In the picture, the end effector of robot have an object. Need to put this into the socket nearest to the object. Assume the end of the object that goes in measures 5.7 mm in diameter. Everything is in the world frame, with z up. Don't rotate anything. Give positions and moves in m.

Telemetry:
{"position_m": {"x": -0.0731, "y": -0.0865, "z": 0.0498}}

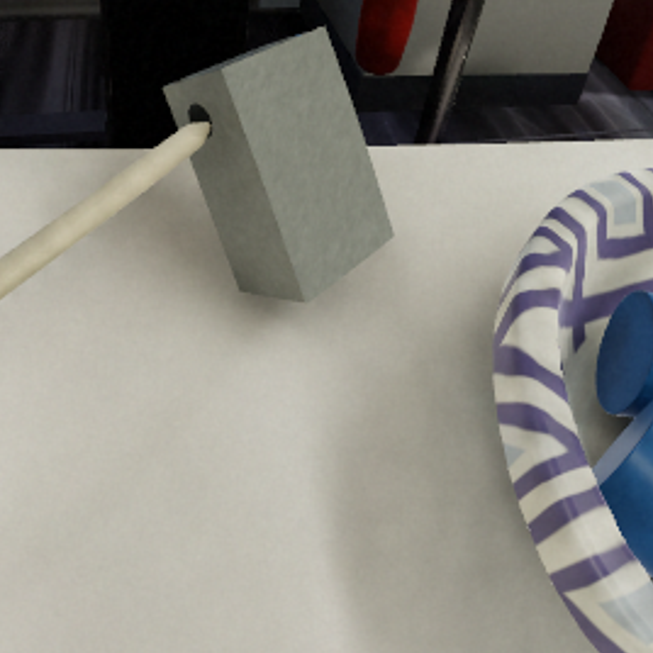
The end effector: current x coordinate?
-0.0731 m
